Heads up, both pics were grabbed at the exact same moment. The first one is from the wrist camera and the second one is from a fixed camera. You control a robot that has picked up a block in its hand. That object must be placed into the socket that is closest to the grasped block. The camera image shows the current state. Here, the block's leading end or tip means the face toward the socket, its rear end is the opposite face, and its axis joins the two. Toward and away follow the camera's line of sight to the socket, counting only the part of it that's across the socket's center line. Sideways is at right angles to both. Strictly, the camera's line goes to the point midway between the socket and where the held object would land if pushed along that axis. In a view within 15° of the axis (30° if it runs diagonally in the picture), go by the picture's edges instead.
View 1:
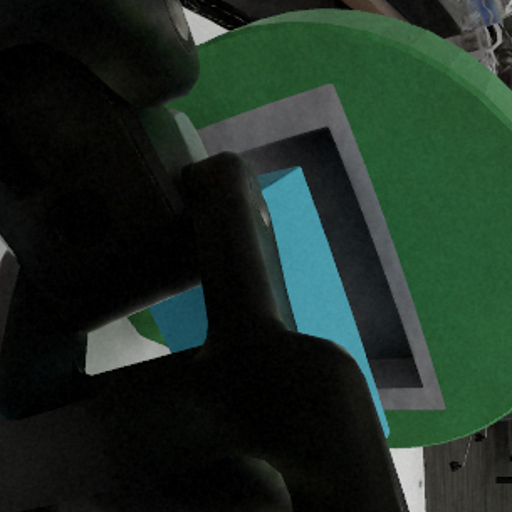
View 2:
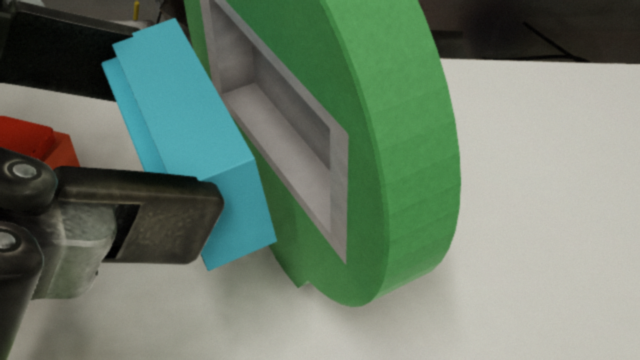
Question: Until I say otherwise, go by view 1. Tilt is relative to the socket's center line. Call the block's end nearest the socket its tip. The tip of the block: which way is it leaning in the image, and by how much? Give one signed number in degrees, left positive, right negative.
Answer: -8.7°
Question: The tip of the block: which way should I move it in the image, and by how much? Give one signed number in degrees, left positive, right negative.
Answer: 8.7°
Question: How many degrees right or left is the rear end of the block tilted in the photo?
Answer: 8.7° left.
